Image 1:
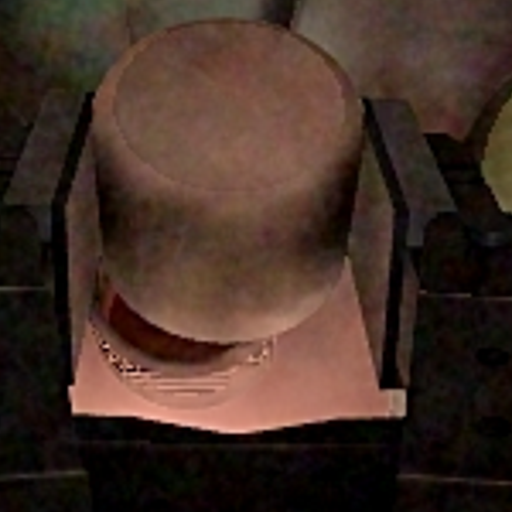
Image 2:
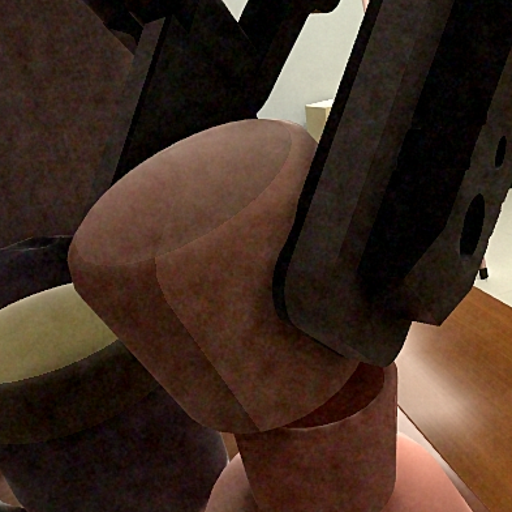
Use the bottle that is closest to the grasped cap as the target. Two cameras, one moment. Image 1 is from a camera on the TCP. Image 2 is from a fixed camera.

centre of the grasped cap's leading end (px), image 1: (223, 238)
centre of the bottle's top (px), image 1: (184, 272)
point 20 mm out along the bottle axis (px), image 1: (179, 223)
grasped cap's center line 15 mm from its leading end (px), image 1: (226, 169)
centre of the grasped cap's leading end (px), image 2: (265, 345)
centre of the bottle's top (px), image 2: (307, 375)
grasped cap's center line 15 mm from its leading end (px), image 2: (226, 272)
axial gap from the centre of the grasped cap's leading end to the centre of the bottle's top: 6.4 mm
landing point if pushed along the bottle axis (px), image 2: (272, 376)
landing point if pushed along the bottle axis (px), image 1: (223, 253)
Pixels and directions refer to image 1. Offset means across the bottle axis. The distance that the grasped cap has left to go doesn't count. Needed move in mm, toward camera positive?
2.6 mm
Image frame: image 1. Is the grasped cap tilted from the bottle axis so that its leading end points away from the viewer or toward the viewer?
toward
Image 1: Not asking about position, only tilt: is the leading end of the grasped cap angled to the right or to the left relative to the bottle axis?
left
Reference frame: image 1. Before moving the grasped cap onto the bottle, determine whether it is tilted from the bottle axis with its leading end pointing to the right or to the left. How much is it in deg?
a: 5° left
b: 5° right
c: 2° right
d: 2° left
d
